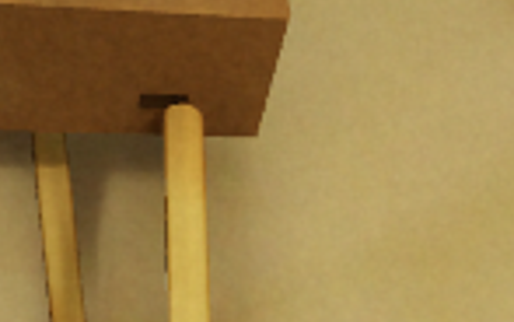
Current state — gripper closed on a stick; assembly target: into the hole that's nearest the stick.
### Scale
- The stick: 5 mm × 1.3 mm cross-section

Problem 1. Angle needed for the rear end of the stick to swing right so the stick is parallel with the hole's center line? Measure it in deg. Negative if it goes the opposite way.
6

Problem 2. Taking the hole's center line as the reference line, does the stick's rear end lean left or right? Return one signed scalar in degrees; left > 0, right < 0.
6

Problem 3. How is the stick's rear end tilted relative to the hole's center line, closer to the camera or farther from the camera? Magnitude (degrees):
1° closer
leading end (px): x=182, y=108
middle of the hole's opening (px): x=162, y=102
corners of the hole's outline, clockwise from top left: x=139, y=93, x=188, y=95, x=185, y=110, x=137, y=108
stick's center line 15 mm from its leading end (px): x=185, y=205
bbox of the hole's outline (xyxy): [137, 93, 188, 110]
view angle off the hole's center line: 46°
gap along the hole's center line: 0.8 mm
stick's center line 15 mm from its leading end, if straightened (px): x=199, y=205
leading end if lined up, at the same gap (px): x=163, y=106
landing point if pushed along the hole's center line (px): x=181, y=103
